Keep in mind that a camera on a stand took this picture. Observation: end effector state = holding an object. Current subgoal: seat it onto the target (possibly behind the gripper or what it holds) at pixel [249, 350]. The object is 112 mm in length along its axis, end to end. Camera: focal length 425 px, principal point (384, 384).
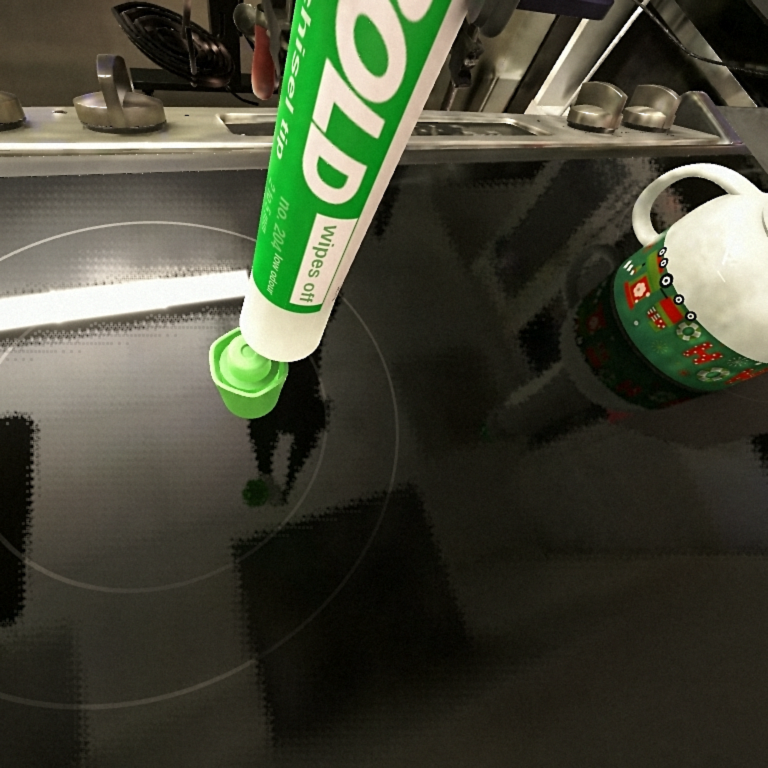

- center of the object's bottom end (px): (281, 326)
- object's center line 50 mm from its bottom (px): (341, 134)
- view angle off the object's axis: 33.6°
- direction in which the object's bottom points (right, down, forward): [-0.36, 0.42, 0.83]
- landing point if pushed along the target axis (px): (281, 332)
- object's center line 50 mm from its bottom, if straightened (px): (300, 139)

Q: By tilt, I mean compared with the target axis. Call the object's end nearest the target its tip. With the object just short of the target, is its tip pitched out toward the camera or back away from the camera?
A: Out toward the camera

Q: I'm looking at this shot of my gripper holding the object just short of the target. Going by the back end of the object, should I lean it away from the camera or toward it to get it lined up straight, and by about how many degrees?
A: Toward the camera, 3.3°

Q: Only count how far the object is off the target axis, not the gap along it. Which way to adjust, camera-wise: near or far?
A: Near.

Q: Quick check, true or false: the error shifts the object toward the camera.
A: False

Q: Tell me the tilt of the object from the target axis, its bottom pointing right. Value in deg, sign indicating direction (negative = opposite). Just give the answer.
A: -6.5
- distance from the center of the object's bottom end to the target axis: 0.0090 m
